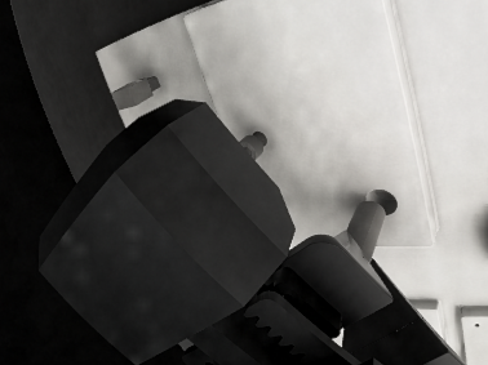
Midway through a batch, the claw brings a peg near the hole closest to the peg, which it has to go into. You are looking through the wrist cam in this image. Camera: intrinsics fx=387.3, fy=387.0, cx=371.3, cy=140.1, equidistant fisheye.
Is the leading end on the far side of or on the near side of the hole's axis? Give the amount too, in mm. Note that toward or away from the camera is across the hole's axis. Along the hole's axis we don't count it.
Far side, 5 mm
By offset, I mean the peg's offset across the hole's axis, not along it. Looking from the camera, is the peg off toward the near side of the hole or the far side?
Far side
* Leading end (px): (370, 212)
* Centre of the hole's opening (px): (381, 202)
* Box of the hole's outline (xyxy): [365, 189, 397, 215]
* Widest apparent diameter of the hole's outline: 32 px
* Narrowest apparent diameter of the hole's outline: 24 px
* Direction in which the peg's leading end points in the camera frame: [0.24, -0.48, 0.85]
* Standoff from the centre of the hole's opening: 4 mm
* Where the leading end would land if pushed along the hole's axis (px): (373, 207)
